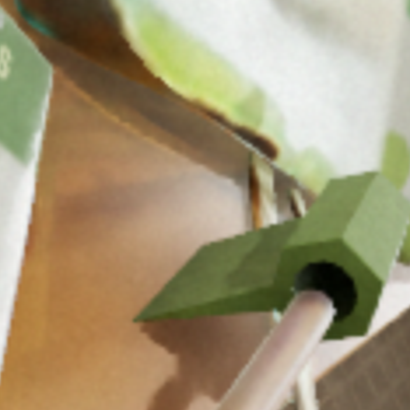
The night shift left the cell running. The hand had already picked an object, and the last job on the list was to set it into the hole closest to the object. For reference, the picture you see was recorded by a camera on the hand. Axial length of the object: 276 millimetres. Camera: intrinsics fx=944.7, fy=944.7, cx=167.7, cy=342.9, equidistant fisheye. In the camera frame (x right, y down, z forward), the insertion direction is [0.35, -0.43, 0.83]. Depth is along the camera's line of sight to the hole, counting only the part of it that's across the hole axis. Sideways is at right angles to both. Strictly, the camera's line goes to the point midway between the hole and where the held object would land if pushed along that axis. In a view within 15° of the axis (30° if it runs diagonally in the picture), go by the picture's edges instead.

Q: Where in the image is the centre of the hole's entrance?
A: [324, 292]
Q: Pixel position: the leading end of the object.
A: [313, 308]
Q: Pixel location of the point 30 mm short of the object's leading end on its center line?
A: [265, 379]
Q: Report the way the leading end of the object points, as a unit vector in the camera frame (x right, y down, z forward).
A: [0.41, -0.46, 0.79]
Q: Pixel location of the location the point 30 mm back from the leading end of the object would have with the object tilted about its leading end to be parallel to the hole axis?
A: [277, 375]
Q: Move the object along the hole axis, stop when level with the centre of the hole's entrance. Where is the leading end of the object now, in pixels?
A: [318, 300]
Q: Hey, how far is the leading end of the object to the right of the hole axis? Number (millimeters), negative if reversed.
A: -0.5
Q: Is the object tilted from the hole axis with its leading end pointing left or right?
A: right
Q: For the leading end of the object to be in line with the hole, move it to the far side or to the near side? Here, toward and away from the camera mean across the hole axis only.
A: near side
